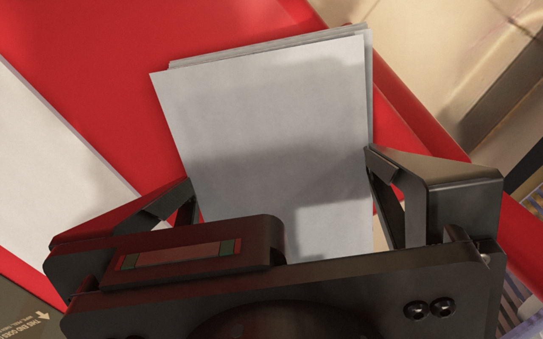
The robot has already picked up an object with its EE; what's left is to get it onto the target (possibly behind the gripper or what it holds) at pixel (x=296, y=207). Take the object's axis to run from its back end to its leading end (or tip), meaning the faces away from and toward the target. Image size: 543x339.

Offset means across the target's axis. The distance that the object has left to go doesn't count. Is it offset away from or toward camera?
Away

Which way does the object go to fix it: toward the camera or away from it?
Toward the camera, 1.2 mm.

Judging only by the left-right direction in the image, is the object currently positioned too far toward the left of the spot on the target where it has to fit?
Yes

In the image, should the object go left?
No

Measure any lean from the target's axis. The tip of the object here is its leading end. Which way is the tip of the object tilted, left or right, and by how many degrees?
Right, 6 degrees

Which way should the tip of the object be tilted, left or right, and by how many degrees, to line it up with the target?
Left, 6 degrees

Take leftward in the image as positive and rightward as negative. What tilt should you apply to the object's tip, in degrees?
6°

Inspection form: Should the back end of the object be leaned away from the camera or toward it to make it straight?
The back end should be leaned 3° away from the camera.
